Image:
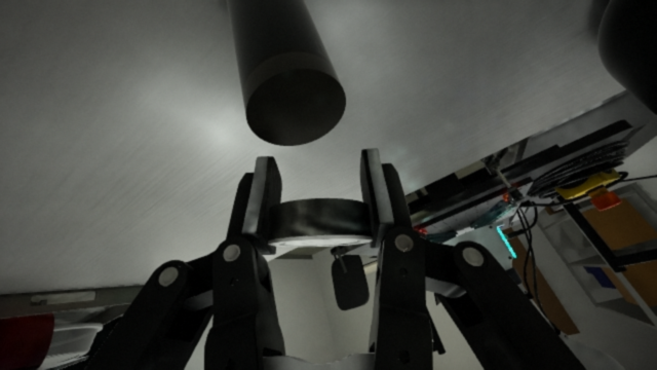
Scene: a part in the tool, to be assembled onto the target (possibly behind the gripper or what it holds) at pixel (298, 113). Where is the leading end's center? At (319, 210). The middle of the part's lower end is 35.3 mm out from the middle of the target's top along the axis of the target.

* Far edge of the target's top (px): (306, 143)
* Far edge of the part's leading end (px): (324, 218)
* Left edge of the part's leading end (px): (270, 212)
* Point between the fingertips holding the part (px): (318, 161)
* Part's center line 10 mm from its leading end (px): (320, 235)
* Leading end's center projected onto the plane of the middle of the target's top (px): (300, 142)

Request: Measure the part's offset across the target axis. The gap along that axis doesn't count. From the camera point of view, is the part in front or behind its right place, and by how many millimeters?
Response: Behind, 18.3 mm

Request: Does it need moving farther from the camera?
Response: No.

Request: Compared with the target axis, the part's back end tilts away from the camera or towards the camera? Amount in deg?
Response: 9° away

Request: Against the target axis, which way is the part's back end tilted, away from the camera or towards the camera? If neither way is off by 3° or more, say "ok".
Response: Away

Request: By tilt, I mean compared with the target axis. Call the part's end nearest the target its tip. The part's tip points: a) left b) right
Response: b

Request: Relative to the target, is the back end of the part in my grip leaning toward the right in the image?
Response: No
